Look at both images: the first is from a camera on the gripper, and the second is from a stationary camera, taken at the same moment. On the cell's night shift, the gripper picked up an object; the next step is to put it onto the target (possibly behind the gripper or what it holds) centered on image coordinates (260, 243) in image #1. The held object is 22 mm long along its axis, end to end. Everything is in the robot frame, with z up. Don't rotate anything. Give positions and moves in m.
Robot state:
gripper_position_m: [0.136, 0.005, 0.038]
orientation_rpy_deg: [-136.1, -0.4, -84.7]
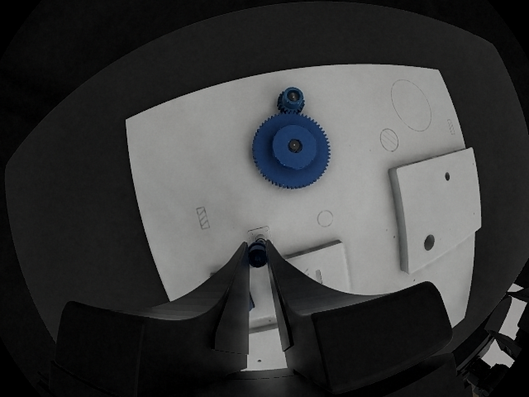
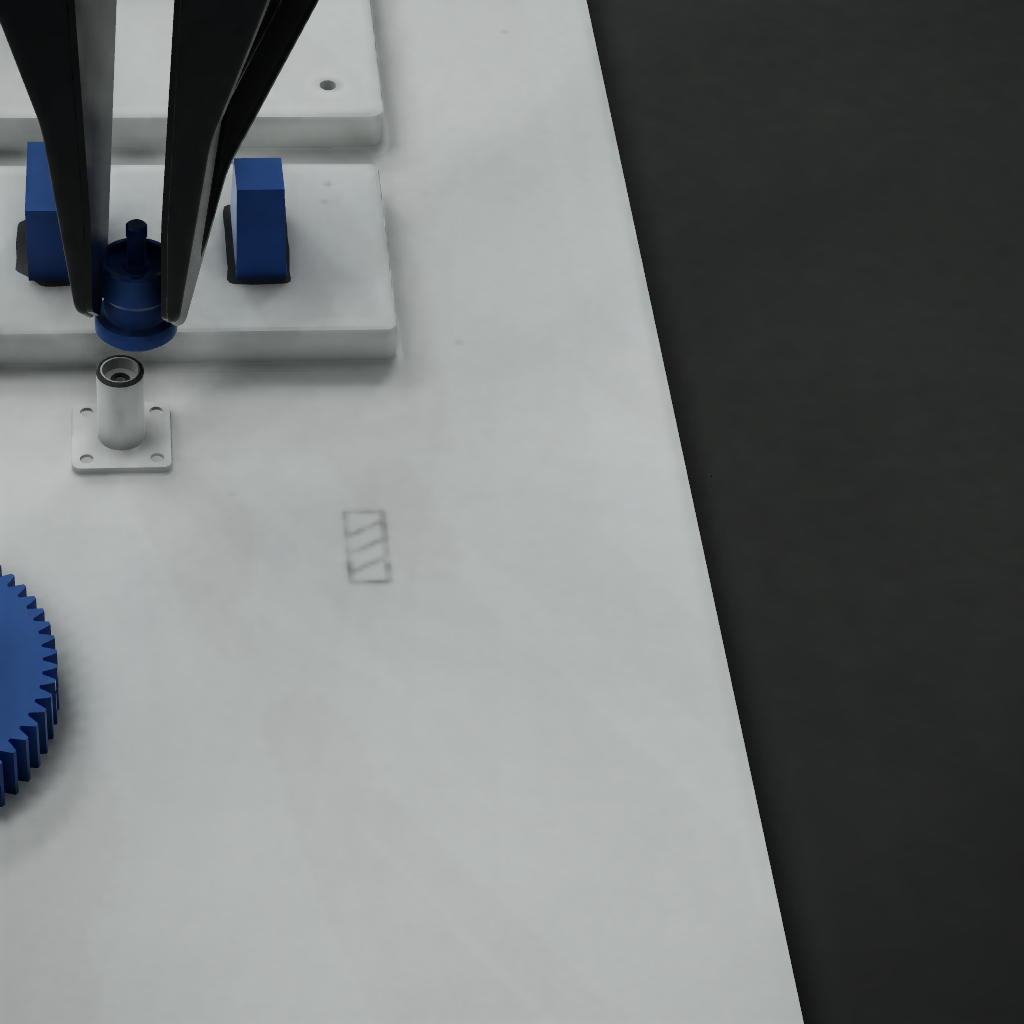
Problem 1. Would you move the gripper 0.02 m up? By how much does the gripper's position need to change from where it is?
[0.000, 0.000, 0.020]
